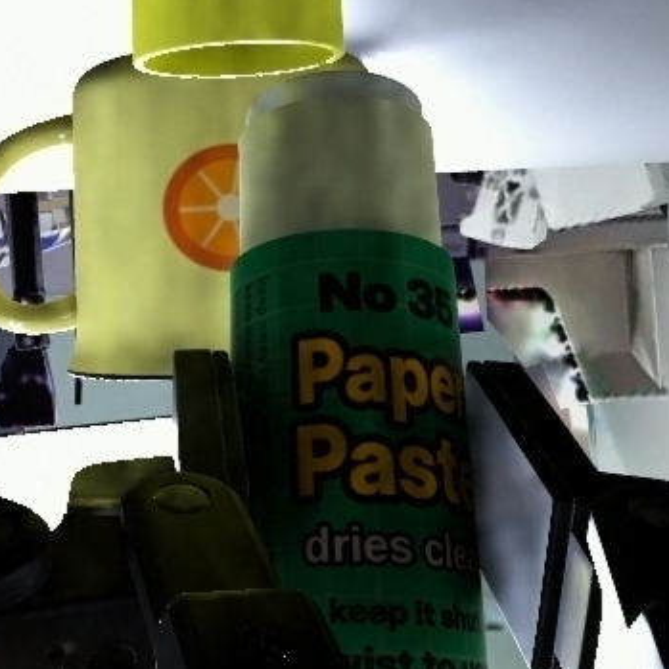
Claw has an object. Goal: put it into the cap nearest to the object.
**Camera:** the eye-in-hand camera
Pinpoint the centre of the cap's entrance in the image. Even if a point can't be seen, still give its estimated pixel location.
(238,60)
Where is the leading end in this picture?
(333,111)
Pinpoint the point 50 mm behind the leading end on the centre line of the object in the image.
(349,459)
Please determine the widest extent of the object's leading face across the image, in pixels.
176 px
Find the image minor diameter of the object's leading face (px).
83 px
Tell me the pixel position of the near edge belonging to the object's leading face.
(334,67)
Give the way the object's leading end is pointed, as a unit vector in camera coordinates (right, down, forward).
[0.03, -0.91, 0.41]
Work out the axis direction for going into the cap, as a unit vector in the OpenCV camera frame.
[-0.04, -1.00, 0.06]
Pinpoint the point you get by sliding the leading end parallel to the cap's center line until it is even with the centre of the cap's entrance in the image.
(330,54)
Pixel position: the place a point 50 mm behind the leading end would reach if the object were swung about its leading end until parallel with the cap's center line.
(351,465)
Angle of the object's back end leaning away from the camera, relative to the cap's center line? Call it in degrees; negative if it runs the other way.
-21
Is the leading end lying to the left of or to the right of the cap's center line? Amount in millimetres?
Right, 13.2 mm
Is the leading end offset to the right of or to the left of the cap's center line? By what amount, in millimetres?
Right, 13.2 mm
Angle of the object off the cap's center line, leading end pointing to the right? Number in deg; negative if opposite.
1
